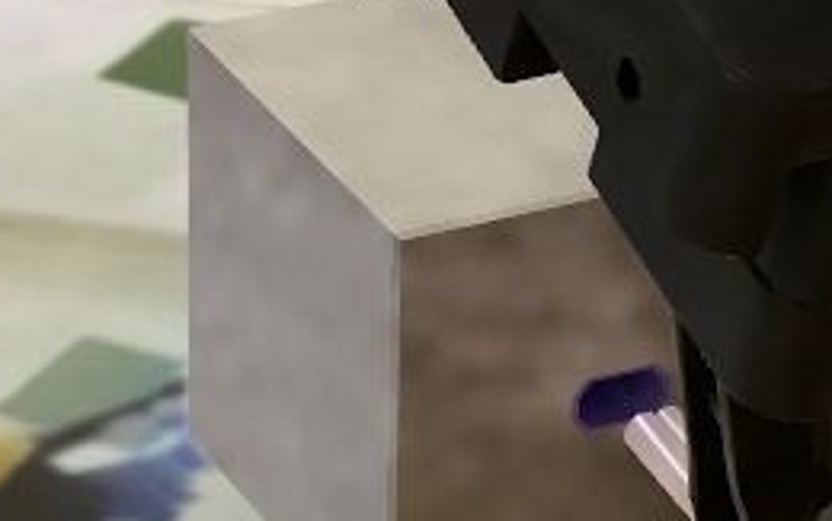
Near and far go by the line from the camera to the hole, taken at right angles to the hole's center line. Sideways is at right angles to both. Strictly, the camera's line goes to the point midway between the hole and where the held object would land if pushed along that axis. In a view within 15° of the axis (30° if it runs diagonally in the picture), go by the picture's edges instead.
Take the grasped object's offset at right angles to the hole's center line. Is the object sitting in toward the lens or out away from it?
out
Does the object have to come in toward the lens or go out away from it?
in
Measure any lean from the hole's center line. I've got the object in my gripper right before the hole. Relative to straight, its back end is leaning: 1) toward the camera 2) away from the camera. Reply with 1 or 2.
2
